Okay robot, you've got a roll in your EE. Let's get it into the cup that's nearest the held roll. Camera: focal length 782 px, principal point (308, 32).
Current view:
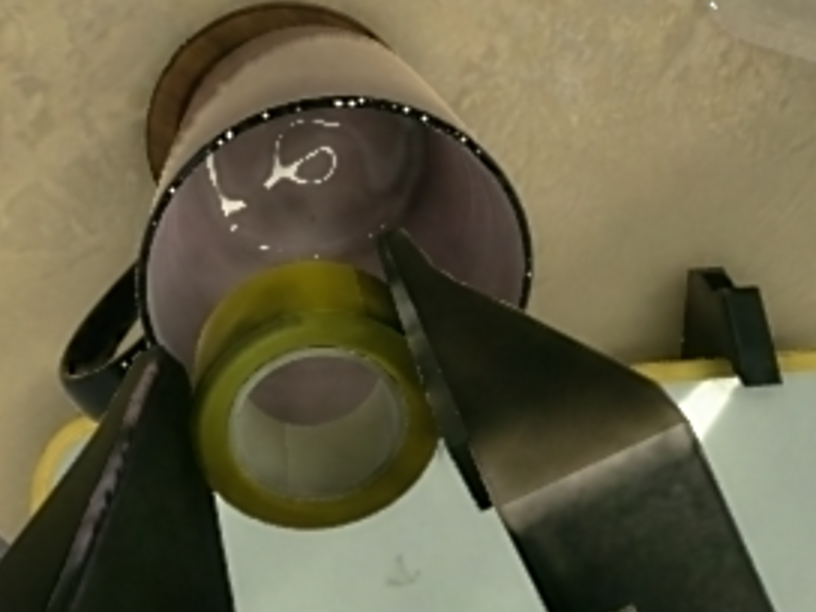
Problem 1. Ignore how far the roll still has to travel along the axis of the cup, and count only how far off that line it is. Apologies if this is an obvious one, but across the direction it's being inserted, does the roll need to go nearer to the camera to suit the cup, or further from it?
nearer
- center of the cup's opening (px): (338, 283)
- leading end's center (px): (310, 363)
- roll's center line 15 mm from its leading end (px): (316, 415)
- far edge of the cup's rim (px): (363, 440)
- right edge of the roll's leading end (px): (423, 343)
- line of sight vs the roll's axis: 37°
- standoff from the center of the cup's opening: 18 mm
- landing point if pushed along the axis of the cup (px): (304, 312)
